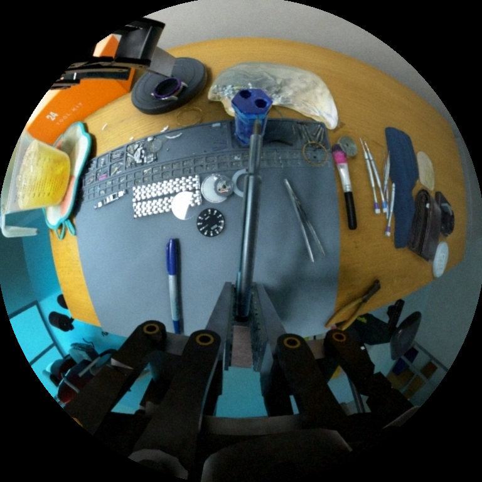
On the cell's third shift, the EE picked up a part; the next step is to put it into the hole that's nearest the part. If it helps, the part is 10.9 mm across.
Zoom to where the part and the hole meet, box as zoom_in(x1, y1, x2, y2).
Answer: zoom_in(200, 250, 300, 350)
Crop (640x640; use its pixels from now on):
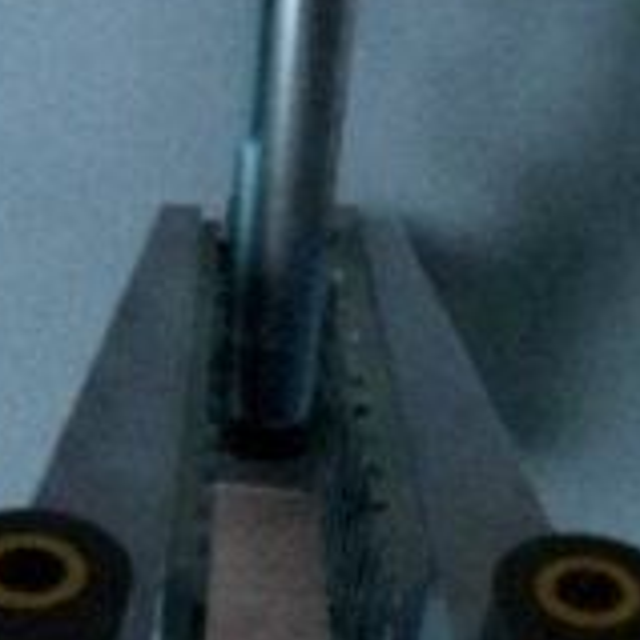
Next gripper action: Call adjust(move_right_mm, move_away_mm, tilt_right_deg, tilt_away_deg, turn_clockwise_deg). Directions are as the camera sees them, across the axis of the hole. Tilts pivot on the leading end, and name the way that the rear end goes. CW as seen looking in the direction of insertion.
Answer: adjust(0.1, 1.7, 0, 2, 0)
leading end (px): (262, 404)
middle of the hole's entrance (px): (261, 428)
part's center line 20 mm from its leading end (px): (277, 254)
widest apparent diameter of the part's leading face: 95 px
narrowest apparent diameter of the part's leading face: 52 px
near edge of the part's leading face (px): (260, 430)
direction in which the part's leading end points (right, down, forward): [-0.08, 0.98, 0.18]
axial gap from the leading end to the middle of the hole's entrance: 4.7 mm
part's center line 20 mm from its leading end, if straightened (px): (276, 251)
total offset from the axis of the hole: 1.7 mm
